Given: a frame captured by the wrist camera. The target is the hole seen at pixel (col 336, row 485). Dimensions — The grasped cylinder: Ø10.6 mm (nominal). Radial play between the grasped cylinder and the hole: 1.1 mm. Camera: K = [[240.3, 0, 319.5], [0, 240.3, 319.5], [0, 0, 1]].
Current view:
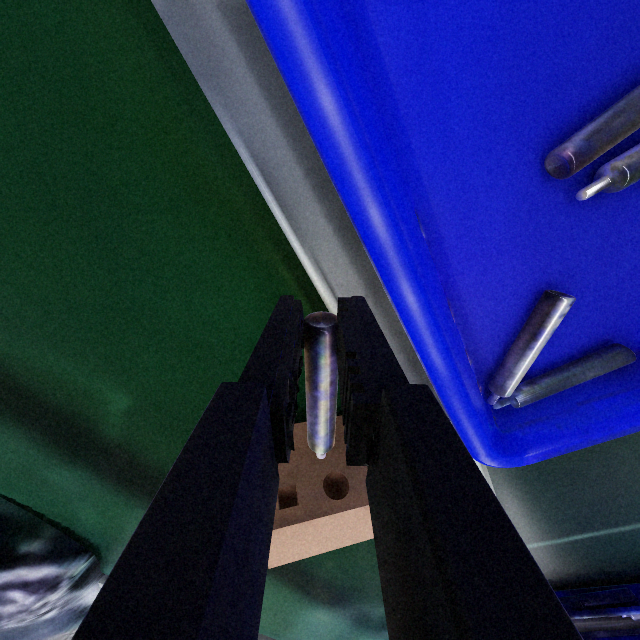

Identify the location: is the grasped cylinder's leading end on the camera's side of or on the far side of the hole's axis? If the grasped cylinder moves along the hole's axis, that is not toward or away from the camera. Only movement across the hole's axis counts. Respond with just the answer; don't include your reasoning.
Camera's side
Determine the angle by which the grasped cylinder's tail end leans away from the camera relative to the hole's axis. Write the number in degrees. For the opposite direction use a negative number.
-1
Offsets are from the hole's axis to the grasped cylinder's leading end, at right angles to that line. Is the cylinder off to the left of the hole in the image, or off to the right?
It's off to the left.
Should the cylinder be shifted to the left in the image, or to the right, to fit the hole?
It should be shifted to the right.
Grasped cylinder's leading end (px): [321, 456]
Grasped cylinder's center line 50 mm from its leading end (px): [321, 361]
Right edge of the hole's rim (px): [349, 486]
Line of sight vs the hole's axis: 27°
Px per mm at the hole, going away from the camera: 2.2
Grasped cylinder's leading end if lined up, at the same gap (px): [339, 447]
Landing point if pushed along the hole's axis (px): [319, 493]
